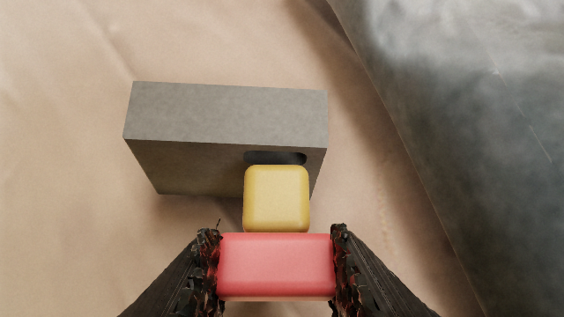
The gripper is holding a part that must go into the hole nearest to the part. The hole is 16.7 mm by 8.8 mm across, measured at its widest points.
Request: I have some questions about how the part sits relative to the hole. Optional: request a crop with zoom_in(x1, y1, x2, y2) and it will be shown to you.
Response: zoom_in(160, 97, 380, 317)
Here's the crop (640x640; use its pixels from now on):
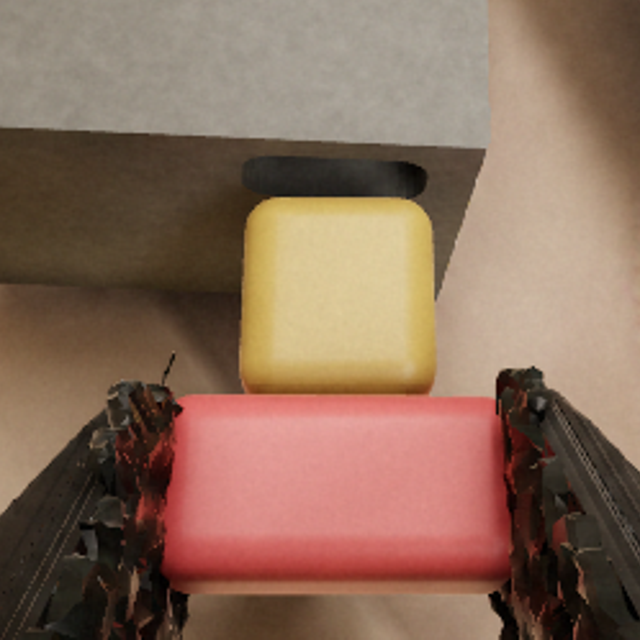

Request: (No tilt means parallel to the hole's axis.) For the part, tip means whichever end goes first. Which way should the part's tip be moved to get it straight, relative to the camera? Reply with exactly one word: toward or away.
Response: toward

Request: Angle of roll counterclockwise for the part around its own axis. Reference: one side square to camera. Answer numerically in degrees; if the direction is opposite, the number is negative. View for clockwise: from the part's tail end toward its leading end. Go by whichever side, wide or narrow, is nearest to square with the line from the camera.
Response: 0

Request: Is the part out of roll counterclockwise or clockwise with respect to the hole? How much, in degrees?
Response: Counterclockwise, 2°

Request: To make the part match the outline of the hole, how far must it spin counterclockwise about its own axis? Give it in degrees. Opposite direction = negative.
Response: -2

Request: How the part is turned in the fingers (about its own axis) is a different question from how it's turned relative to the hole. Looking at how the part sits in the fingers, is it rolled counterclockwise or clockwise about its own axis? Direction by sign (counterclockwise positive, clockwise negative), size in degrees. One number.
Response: -1

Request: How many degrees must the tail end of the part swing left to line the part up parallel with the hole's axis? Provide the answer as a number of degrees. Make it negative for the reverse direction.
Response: +2

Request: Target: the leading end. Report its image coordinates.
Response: [338, 206]

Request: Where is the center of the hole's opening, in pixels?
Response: [333, 179]

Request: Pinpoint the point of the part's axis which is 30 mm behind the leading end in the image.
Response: [338, 556]

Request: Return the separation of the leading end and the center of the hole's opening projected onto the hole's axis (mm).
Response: 3.4 mm

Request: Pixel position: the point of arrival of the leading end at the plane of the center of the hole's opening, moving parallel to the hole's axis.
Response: [339, 171]

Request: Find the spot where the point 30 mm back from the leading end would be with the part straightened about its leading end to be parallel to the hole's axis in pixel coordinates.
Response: [326, 560]
